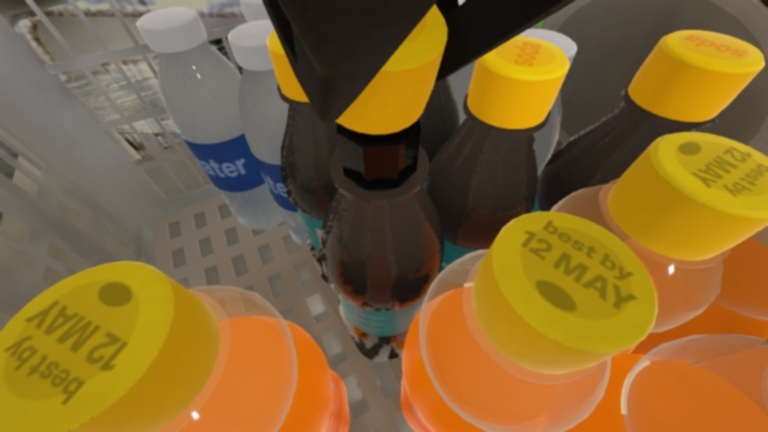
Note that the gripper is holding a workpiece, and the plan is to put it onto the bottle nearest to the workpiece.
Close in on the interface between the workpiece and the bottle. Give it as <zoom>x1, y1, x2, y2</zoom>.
<zoom>300, 30, 450, 180</zoom>
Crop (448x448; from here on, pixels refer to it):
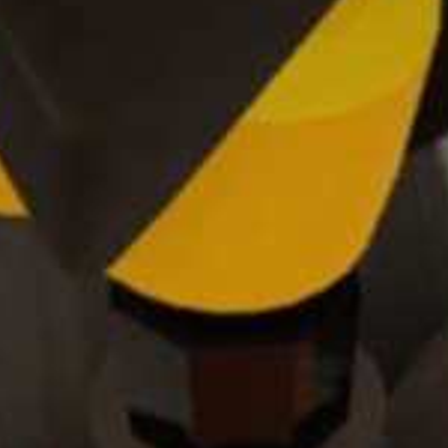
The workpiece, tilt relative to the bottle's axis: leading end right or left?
Left
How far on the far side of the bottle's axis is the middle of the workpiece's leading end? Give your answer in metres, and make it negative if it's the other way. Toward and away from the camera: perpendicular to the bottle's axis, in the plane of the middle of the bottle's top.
0.0032
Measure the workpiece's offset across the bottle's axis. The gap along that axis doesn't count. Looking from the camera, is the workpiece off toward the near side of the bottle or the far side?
Far side
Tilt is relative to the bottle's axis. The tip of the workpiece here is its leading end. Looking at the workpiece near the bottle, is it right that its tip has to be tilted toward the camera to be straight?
Yes
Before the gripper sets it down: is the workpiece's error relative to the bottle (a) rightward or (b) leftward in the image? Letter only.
b
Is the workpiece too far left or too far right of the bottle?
left
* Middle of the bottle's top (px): [232, 267]
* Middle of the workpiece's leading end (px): [217, 181]
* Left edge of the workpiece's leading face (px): [49, 170]
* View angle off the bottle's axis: 55°
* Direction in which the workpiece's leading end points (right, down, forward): [-0.12, 0.40, 0.91]
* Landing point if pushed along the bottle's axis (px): [220, 246]
